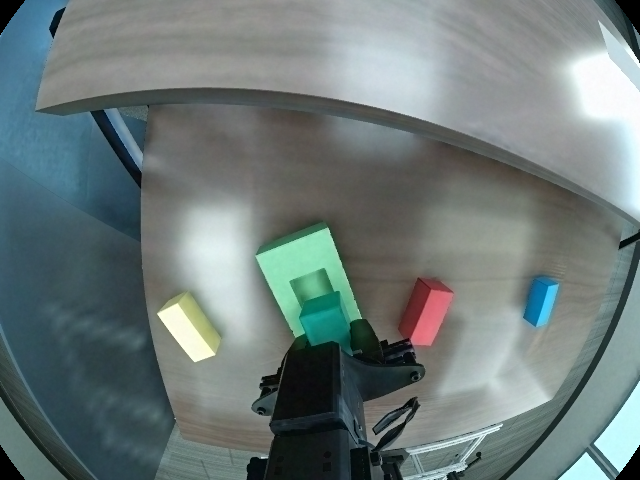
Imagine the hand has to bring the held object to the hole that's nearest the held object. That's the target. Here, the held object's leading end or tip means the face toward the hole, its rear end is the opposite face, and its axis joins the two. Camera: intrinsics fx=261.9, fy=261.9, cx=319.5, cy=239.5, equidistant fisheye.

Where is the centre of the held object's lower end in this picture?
(334, 328)

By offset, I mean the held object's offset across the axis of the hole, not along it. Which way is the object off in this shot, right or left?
It's off to the right.

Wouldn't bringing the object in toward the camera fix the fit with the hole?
Yes

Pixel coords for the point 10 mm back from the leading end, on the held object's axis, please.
(334, 335)

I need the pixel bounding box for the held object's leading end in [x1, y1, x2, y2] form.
[303, 289, 362, 362]

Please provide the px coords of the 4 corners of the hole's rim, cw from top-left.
(288, 280), (324, 267), (348, 328), (316, 340)

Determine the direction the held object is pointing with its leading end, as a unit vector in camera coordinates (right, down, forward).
[0.06, -0.17, 0.98]

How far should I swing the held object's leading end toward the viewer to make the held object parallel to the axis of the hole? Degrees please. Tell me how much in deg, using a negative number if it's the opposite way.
+5.9

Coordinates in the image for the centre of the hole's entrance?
(320, 306)

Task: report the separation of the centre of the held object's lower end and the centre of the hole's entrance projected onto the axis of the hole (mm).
16.6

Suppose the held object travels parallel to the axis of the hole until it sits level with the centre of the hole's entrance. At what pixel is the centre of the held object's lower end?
(331, 318)

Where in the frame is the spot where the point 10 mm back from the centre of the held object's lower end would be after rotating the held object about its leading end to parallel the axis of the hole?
(336, 335)

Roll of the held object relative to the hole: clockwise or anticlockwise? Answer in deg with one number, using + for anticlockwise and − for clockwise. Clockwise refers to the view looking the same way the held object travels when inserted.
-0.6

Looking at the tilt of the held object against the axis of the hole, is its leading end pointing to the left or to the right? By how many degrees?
7.4° right

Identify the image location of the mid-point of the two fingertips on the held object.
(334, 334)
